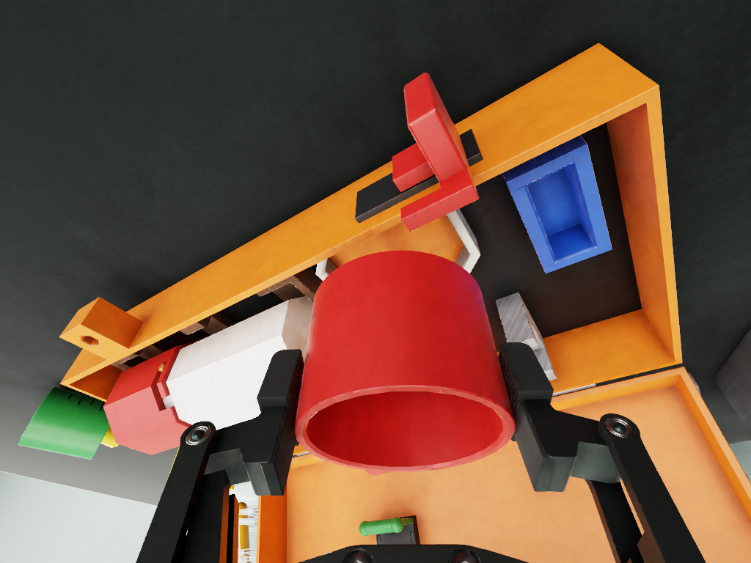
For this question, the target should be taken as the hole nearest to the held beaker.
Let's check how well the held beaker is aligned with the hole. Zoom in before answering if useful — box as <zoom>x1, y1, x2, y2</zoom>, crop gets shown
<zoom>180, 130, 610, 560</zoom>
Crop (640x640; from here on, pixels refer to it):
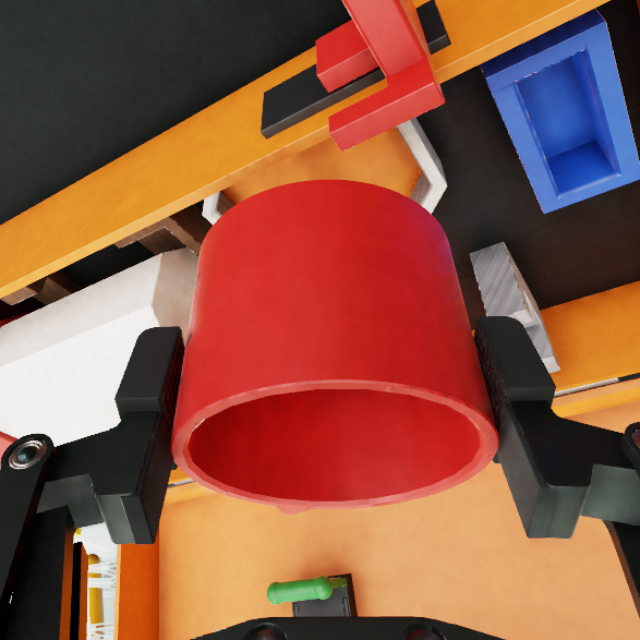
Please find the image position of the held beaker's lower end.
[323, 270]
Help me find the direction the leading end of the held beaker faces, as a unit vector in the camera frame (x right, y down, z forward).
[0.00, -0.73, 0.69]
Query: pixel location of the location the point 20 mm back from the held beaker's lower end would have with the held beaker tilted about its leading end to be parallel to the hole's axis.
[326, 347]
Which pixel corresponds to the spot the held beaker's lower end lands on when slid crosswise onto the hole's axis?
[324, 305]
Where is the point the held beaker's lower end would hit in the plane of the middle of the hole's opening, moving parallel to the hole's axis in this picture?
[319, 165]
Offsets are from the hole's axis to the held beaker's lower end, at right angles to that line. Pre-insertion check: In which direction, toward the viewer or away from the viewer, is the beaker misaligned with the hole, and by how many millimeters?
Toward the viewer, 13.3 mm
